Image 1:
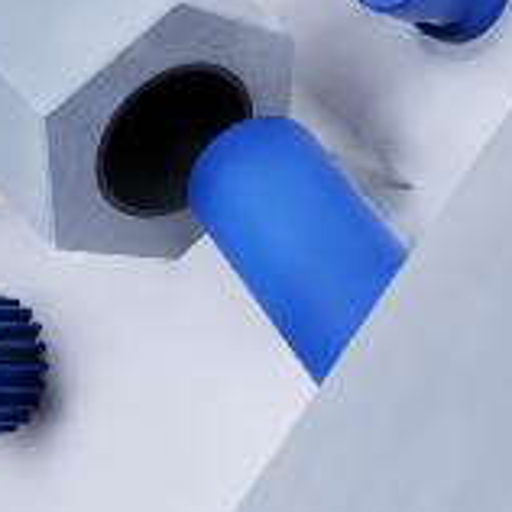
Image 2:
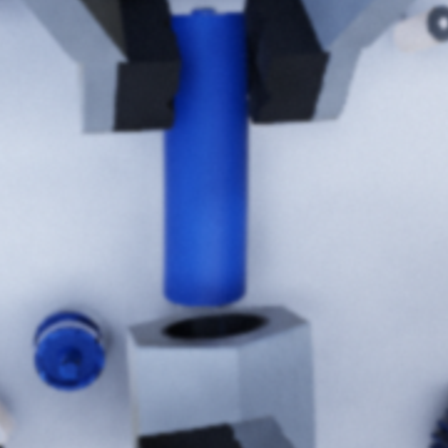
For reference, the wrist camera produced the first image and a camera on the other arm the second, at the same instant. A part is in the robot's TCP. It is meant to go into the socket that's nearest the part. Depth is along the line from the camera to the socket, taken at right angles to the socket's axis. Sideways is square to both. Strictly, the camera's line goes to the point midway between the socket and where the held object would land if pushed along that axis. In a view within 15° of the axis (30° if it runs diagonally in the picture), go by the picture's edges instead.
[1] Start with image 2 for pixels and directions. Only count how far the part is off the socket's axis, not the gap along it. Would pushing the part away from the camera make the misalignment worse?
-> Yes
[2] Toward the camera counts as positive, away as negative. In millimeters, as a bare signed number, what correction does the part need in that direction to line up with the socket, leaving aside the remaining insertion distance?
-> 6.9
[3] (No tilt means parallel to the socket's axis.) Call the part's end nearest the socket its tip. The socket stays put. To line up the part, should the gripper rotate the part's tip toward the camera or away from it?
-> Rotate the tip 8° toward the camera.
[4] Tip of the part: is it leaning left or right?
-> Left.
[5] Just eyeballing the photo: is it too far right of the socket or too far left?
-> It's too far left.
